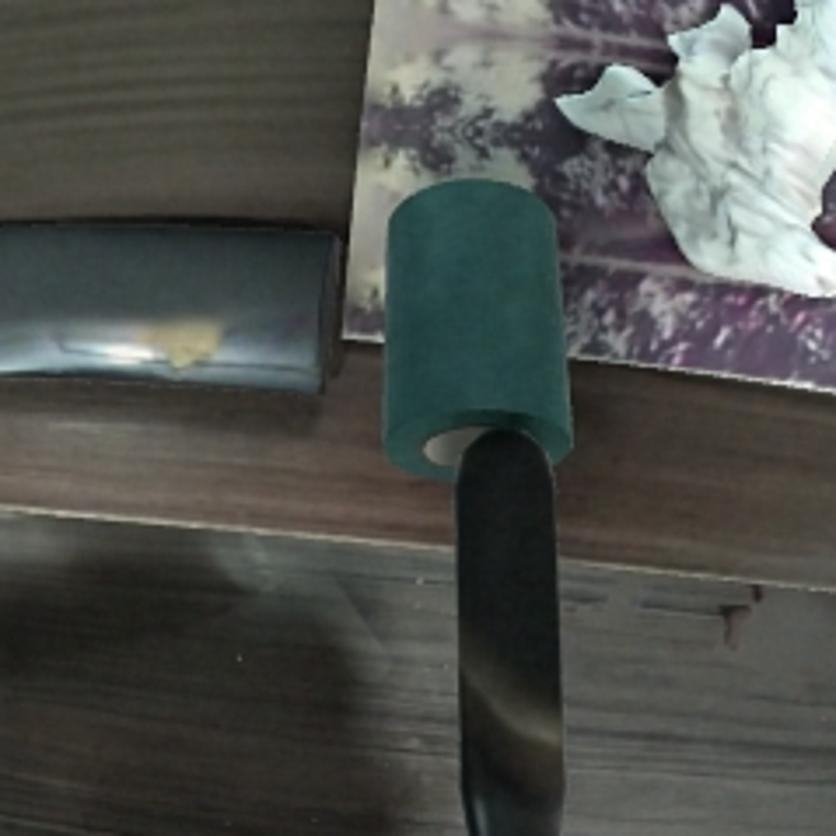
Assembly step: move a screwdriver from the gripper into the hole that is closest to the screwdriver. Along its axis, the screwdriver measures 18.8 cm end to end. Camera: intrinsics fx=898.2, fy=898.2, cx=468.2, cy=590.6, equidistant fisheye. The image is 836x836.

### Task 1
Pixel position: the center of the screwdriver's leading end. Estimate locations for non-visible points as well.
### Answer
(502, 431)
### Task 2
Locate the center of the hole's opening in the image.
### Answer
(478, 449)
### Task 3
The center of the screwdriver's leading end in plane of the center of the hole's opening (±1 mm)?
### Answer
Yes
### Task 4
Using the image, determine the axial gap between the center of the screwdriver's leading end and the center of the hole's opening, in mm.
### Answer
0.1 mm
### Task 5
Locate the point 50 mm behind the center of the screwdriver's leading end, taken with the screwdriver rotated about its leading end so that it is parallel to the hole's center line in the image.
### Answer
(512, 705)
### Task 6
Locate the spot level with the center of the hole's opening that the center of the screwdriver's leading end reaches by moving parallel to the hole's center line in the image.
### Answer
(502, 431)
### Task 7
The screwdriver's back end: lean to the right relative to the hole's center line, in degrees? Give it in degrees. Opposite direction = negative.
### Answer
0
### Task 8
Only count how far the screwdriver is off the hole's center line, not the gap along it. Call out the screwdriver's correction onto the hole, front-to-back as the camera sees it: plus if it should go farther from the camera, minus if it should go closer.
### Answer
+8.3 mm
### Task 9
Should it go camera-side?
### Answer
No.
